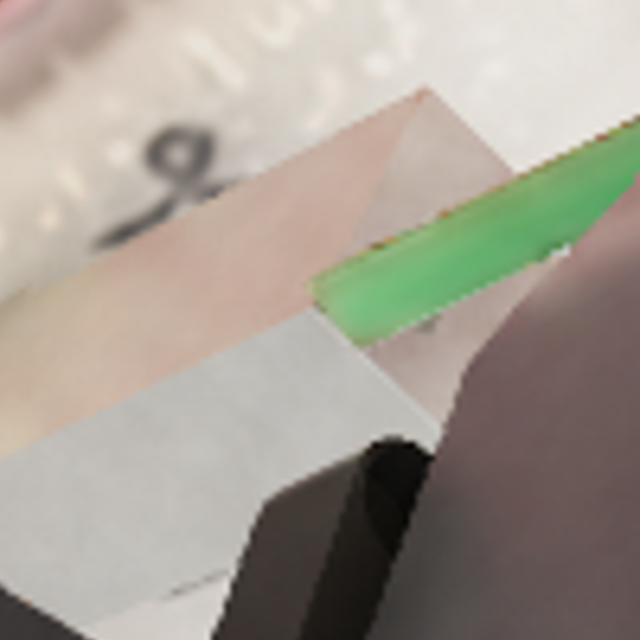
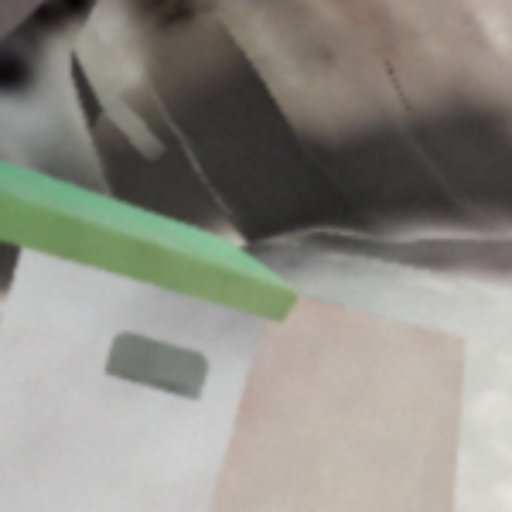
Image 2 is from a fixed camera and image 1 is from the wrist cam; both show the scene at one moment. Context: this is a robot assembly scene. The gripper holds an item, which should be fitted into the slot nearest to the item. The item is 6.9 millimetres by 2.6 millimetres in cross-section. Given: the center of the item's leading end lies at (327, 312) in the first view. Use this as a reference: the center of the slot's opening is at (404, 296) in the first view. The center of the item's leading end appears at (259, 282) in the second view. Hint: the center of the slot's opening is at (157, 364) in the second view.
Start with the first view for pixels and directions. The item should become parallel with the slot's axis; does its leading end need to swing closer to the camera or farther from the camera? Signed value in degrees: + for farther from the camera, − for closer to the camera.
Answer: -1
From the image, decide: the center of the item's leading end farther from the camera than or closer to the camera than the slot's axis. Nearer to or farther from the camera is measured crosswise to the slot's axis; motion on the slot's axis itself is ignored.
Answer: closer
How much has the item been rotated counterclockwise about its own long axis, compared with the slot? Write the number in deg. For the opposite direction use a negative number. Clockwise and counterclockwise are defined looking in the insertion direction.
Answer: -21
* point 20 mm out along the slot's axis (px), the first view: (572, 217)
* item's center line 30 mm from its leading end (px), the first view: (585, 187)
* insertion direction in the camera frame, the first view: [-0.72, 0.40, 0.57]
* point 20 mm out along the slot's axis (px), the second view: (56, 349)
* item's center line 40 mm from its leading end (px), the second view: (62, 219)
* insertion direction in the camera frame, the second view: [0.41, -0.03, 0.91]
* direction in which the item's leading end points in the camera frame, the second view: [0.39, -0.02, 0.92]
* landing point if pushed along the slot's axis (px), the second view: (263, 283)
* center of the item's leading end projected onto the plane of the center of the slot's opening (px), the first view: (318, 316)
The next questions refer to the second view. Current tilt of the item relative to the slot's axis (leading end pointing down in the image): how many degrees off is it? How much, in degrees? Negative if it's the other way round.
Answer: 1
